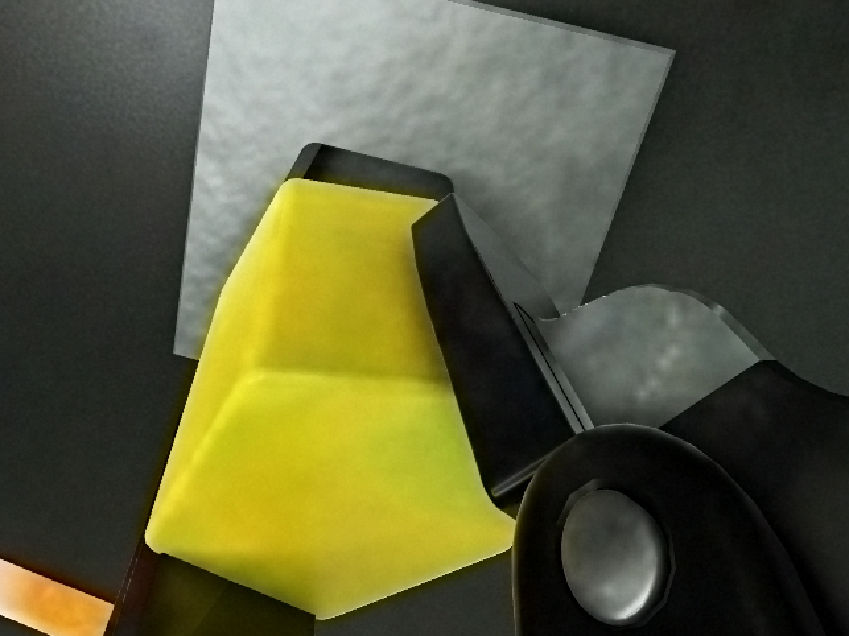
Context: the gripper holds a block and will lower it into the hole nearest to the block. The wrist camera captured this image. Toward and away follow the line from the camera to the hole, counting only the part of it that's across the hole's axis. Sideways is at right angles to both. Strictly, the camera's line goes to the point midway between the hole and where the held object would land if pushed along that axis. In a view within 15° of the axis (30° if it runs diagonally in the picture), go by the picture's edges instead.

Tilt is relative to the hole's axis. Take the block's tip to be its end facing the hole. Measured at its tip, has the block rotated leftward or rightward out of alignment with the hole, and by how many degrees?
Leftward, 15°

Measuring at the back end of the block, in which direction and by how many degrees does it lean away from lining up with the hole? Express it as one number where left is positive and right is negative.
-15°

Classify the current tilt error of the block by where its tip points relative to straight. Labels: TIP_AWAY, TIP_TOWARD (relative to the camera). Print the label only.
TIP_TOWARD

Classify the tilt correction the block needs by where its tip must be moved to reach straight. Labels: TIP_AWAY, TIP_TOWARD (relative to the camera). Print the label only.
TIP_AWAY
